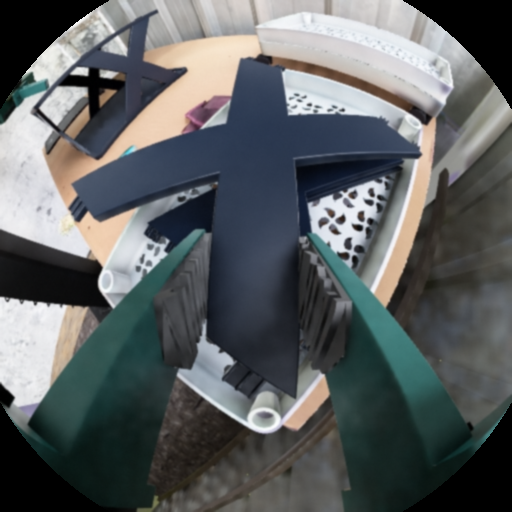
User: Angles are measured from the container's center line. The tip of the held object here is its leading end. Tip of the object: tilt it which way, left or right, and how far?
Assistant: 11° to the right
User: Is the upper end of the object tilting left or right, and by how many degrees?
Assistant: Right, 11 degrees
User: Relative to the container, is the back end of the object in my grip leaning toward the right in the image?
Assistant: Yes
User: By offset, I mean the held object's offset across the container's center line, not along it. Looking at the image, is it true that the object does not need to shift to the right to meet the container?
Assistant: No
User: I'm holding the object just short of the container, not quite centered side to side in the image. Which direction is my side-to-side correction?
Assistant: Rightward.
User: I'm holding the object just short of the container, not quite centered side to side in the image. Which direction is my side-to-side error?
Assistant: Leftward.
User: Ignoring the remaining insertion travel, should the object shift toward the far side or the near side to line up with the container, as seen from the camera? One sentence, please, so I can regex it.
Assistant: It should shift toward the far side.
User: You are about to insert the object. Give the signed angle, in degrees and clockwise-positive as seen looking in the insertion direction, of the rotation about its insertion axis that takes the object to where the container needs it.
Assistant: -5°
